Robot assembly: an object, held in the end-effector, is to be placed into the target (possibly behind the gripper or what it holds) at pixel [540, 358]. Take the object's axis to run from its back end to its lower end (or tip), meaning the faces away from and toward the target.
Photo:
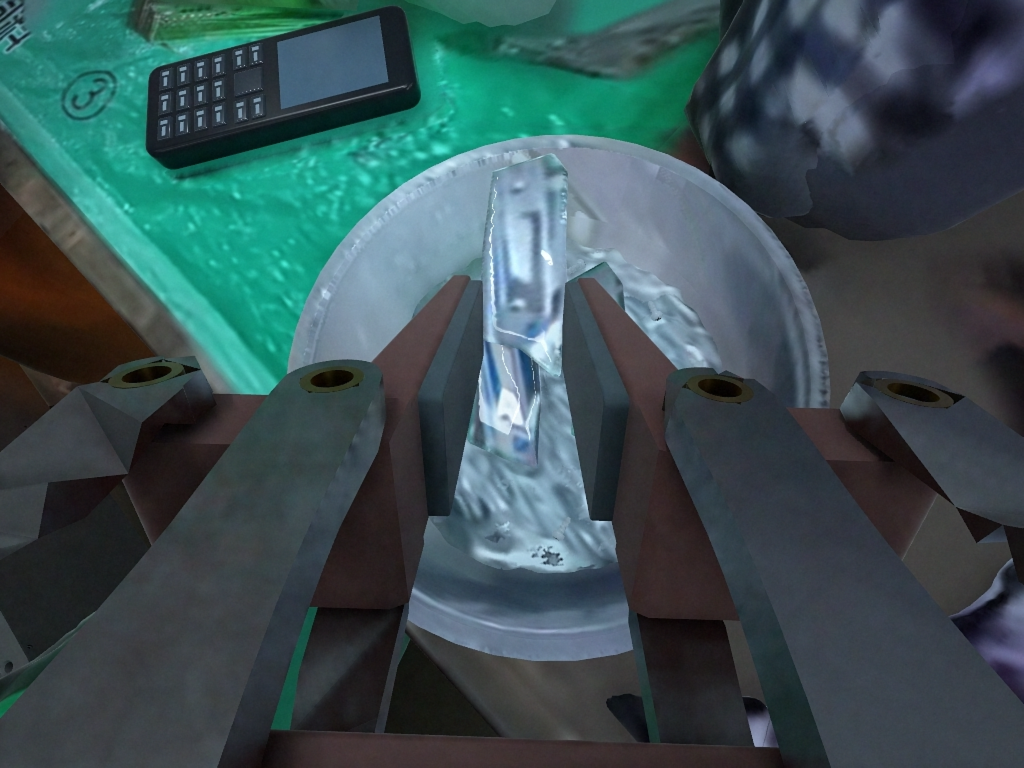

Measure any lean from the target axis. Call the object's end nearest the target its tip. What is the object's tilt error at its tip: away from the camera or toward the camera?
The tip is off by 3° away from the camera.

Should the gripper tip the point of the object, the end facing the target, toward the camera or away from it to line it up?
Toward the camera

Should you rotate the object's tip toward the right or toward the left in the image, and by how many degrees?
Toward the right, 6°

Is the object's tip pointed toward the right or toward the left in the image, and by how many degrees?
Toward the left, 6°

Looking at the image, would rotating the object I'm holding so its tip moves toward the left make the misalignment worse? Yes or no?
Yes

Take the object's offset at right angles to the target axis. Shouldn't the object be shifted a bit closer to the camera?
Yes
